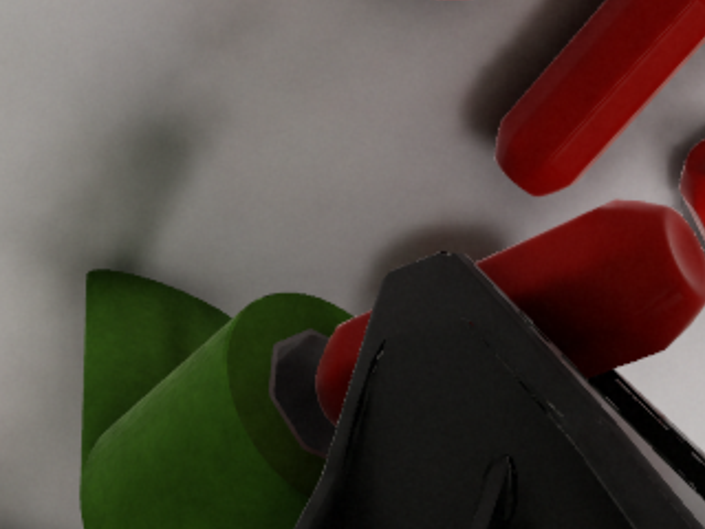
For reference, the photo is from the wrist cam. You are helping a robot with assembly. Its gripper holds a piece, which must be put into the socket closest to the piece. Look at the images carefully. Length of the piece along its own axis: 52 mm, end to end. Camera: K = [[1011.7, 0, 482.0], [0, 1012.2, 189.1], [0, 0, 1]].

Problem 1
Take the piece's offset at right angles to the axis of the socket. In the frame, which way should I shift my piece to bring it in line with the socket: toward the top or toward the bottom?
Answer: top
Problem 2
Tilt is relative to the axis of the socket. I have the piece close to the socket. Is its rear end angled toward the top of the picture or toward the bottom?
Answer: Bottom
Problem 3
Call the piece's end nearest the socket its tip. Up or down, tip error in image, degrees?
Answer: Up 11.8°
